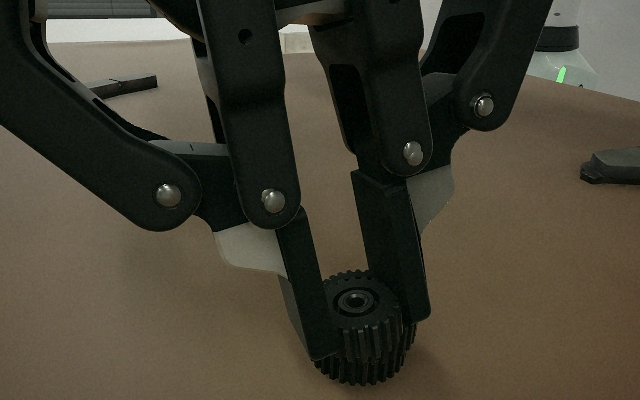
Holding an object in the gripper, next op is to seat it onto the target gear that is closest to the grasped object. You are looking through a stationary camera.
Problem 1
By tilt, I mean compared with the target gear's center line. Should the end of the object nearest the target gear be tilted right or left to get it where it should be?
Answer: left
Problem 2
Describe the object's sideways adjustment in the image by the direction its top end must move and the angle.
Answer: Right, 9.9°
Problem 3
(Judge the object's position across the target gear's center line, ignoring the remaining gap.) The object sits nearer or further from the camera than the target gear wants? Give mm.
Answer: Nearer, 20.0 mm.
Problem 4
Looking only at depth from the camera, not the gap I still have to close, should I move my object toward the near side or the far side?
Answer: Toward the far side.
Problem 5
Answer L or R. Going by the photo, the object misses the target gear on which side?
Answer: L
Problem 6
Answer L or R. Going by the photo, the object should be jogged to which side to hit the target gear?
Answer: R
